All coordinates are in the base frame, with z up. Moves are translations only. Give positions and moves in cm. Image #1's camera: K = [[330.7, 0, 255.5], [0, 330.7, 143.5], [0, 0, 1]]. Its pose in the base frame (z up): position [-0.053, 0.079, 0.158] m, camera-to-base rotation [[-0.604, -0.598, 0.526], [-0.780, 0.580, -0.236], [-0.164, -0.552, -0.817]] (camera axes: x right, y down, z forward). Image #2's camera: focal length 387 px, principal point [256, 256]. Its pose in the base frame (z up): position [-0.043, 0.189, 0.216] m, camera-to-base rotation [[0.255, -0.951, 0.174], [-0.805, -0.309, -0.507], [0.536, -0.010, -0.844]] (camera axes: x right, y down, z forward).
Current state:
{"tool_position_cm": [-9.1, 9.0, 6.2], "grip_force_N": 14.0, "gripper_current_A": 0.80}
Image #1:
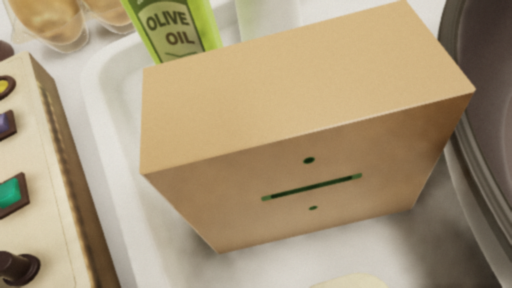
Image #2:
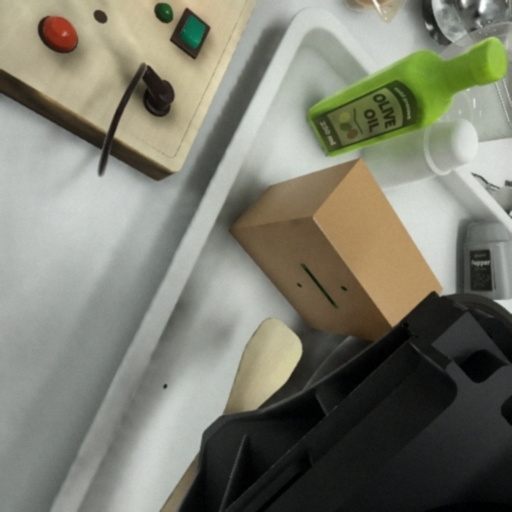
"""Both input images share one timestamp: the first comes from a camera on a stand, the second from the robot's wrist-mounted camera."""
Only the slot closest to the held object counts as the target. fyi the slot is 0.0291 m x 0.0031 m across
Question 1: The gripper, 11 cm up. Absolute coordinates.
[-9.1, 9.0, 17.2]
